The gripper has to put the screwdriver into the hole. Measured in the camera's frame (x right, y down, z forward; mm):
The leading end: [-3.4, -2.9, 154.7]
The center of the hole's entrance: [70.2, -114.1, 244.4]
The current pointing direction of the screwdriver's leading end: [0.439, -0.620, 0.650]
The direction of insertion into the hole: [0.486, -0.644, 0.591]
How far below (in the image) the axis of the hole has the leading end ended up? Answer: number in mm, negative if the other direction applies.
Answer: 9.2

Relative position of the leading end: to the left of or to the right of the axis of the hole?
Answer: Right

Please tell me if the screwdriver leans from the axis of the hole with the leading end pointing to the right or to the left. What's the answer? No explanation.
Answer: Left

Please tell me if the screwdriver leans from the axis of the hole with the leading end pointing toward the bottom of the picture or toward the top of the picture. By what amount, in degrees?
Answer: Down, 3°
